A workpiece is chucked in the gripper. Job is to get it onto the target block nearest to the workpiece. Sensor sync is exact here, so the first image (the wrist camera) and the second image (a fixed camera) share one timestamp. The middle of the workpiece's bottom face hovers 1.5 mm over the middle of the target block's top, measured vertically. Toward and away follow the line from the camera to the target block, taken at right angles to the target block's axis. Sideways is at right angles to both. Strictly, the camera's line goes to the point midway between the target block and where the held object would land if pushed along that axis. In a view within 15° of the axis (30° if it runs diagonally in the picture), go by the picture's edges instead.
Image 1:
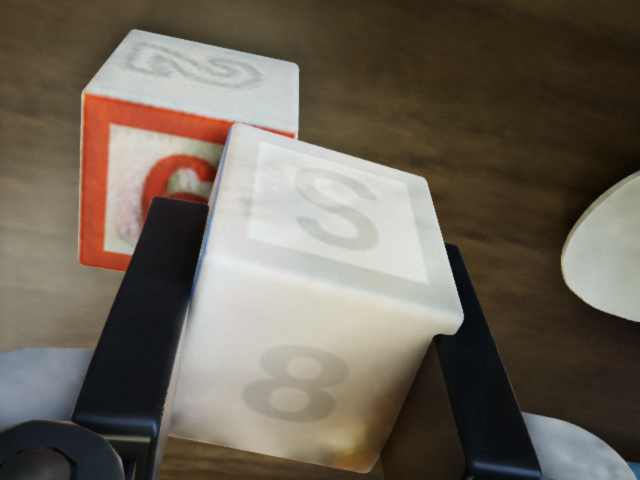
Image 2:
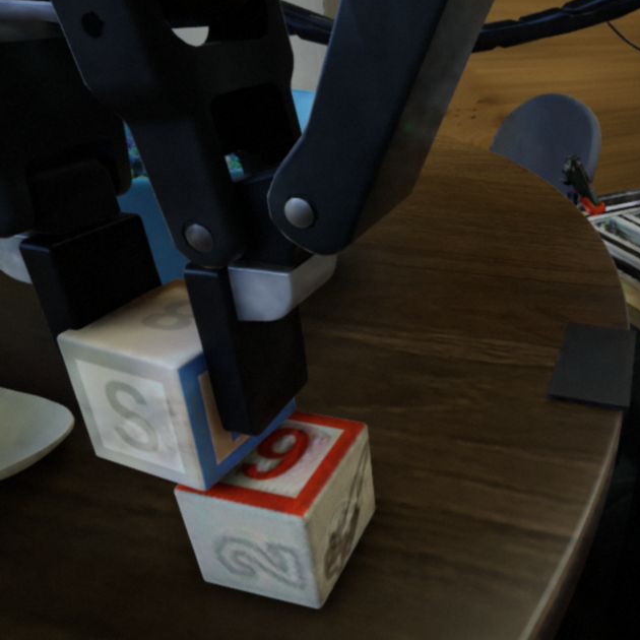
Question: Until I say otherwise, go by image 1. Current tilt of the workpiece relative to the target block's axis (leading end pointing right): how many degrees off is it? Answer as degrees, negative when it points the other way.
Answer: 0
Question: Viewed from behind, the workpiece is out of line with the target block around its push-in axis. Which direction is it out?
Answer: Clockwise
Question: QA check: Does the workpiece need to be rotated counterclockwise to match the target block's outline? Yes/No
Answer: Yes
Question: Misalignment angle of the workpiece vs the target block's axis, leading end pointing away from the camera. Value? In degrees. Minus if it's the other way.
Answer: -1
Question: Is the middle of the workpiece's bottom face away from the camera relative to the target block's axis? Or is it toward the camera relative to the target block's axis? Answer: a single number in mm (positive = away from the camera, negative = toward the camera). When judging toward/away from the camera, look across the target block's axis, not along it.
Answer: 1.0
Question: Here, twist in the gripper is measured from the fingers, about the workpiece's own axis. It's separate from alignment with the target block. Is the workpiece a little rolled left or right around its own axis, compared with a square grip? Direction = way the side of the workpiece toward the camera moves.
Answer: right
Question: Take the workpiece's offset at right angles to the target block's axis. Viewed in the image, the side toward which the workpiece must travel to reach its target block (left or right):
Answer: Left
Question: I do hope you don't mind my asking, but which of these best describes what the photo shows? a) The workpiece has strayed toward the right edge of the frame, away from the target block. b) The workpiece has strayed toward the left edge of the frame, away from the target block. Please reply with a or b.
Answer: a
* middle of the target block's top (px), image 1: [181, 203]
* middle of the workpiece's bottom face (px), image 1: [301, 230]
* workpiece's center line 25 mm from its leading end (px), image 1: [301, 348]
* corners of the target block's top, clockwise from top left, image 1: [79, 88], [300, 130], [263, 297], [74, 268]
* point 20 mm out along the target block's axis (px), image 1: [157, 286]
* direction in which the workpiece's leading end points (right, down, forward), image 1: [-0.02, -0.57, 0.82]
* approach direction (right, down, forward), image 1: [-0.03, -0.55, 0.83]
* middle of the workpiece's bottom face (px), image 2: [203, 432]
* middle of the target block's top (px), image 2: [277, 452]
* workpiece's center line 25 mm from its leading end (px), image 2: [178, 337]
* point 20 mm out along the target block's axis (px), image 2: [261, 379]
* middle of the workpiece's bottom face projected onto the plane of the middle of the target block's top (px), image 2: [204, 438]
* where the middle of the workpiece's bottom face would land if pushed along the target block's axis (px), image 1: [301, 224]
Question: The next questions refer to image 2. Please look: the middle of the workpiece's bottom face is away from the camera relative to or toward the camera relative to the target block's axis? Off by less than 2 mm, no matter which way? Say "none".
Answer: away
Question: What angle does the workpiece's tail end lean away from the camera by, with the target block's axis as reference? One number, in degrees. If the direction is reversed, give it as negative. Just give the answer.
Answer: 1
